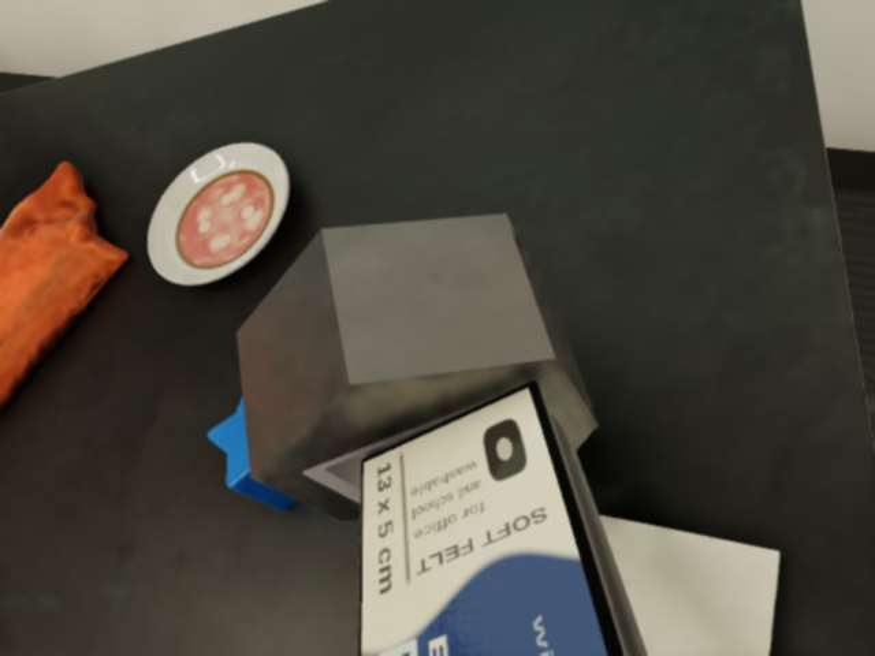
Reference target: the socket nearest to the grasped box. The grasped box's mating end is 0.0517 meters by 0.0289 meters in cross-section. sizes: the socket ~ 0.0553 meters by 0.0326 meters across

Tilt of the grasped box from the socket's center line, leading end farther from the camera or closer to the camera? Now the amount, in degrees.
Farther, 28°

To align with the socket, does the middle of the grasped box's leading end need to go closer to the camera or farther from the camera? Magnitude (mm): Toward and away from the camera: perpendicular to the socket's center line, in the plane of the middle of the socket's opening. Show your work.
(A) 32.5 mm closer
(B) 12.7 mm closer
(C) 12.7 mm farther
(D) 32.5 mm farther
Leading end at [469, 454], socket at [434, 452]
Gap along the axis ≈ 8.6 mm
Pushed straight in, it lands at [462, 426]
Its miss has a component of 18.3 px closer to the camera
Scale that way ≈ 1.44 px/mm
Offset = 18.3 / 1.44 = 12.7 mm
=> C

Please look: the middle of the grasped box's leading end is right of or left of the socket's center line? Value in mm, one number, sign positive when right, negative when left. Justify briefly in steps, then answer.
Leading end at [469, 454], socket at [434, 452]
Gap along the axis ≈ 8.6 mm
Pushed straight in, it lands at [462, 426]
Its miss has a component of 33.3 px right
Scale that way ≈ 3.55 px/mm
Offset = 33.3 / 3.55 = 9.4 mm
=> 9.4

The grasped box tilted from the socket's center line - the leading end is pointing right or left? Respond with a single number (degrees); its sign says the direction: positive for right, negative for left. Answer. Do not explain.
4

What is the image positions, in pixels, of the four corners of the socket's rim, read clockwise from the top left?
[322, 468], [505, 398], [538, 437], [374, 498]

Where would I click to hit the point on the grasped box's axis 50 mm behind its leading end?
[495, 605]

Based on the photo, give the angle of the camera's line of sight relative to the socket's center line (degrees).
67°

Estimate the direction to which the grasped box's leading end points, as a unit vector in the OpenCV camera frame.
[-0.08, -0.51, 0.86]
